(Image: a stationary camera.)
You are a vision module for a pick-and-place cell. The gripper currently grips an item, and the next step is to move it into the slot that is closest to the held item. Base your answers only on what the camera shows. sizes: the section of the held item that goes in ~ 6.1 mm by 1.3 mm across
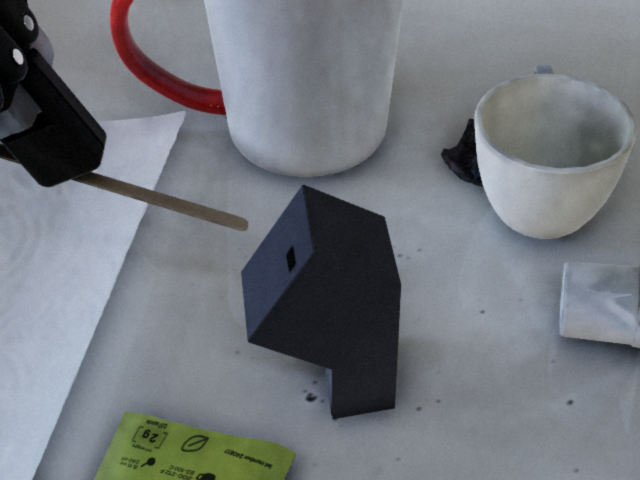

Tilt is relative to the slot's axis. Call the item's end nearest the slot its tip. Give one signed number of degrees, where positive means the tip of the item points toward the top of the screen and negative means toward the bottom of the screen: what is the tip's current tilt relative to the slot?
3
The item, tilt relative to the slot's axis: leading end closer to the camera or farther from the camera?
closer
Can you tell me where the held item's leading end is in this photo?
(247, 226)
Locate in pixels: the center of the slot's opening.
(291, 259)
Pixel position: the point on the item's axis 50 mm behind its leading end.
(94, 179)
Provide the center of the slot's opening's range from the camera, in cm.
38.2 cm
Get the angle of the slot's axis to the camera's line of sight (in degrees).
67°
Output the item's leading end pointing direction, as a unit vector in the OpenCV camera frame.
[0.93, 0.29, 0.25]
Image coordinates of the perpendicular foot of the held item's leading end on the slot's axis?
(241, 241)
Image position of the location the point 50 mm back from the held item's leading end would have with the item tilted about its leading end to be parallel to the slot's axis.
(101, 171)
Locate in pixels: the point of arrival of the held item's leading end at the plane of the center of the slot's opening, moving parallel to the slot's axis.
(296, 244)
